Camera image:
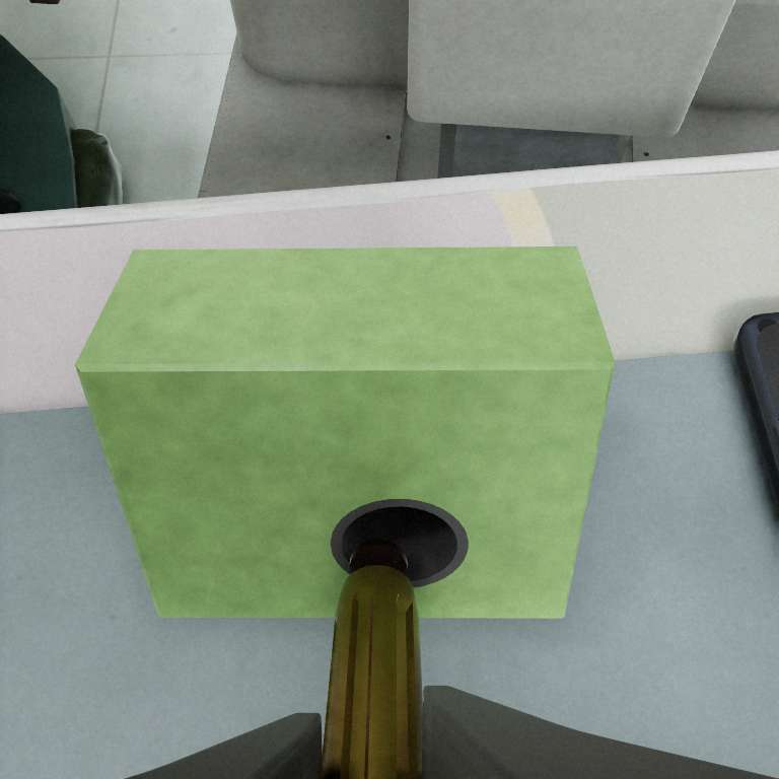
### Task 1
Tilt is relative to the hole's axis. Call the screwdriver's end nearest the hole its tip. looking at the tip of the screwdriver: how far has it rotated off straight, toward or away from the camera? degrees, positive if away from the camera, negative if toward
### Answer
+14°
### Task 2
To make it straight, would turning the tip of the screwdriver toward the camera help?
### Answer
Yes
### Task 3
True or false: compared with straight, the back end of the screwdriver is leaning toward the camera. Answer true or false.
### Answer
true
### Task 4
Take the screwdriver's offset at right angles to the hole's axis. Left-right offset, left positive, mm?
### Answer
2.9 mm
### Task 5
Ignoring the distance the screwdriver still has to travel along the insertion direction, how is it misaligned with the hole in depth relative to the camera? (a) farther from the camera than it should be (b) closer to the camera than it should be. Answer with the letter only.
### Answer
a
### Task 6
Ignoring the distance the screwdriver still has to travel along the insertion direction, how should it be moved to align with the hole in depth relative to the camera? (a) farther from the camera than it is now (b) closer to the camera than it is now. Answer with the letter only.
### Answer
b
